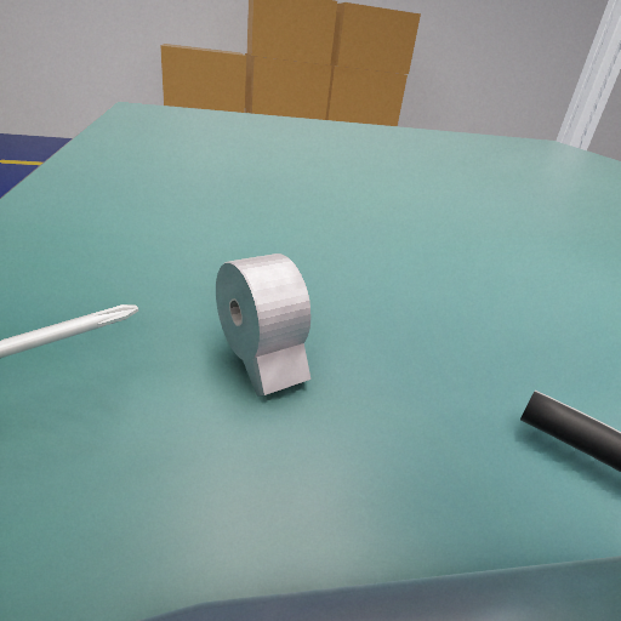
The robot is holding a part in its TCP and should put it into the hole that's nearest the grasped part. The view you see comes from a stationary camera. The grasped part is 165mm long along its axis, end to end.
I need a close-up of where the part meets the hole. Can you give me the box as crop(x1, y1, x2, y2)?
crop(0, 160, 280, 440)
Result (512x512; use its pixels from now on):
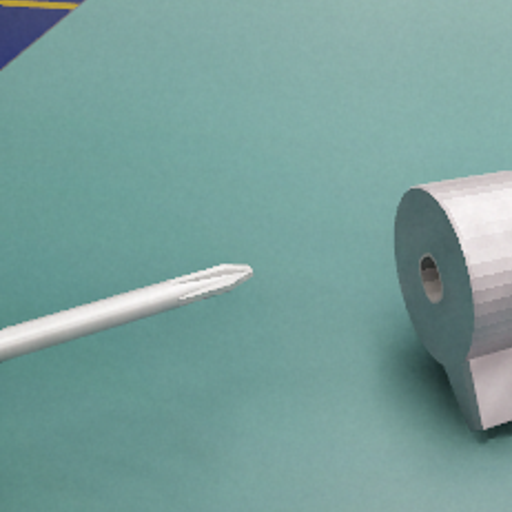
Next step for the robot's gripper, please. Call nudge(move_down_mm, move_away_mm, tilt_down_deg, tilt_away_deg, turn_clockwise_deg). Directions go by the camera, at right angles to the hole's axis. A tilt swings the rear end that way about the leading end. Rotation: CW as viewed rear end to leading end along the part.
nudge(7.4, 6.3, -6, -4, 0)
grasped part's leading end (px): [251, 270]
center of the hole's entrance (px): [430, 278]
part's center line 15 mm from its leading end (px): [145, 302]
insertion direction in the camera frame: [0.83, -0.21, 0.52]
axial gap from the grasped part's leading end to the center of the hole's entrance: 30.4 mm
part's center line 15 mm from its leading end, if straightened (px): [142, 292]
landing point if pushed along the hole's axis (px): [435, 234]
